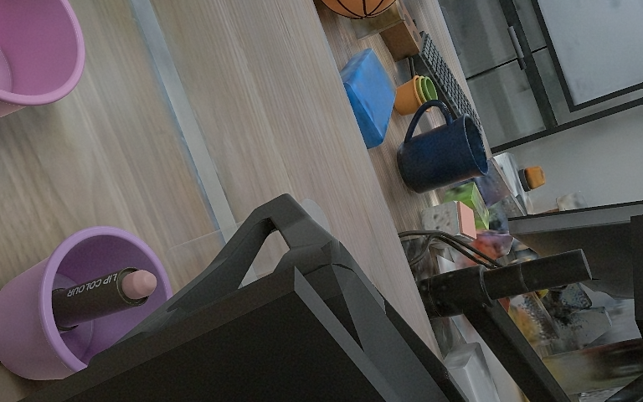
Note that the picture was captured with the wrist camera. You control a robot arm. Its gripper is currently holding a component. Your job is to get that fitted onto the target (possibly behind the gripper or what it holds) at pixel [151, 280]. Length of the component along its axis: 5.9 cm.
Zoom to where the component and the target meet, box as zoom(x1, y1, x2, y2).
zoom(130, 210, 230, 310)
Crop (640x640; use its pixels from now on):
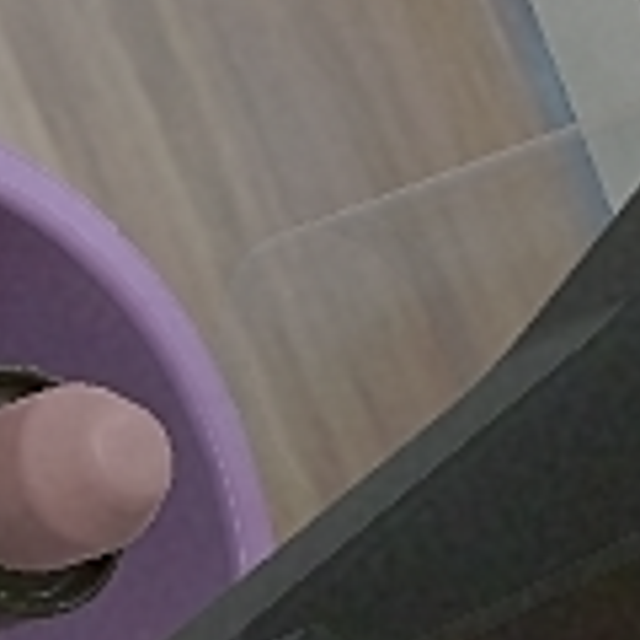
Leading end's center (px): [343, 391]
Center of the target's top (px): [137, 451]
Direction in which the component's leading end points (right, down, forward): [-0.84, 0.30, 0.45]
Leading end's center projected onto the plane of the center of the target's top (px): [194, 438]
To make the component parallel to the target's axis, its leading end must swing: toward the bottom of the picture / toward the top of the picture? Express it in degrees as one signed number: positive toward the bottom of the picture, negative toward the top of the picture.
-0.6
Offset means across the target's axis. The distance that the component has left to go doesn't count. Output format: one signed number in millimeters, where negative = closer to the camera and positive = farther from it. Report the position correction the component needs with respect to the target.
-4.5
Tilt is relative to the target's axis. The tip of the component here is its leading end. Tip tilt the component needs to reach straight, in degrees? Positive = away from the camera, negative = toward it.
+2.3°
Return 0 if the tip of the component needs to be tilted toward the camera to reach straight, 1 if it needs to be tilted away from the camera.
1
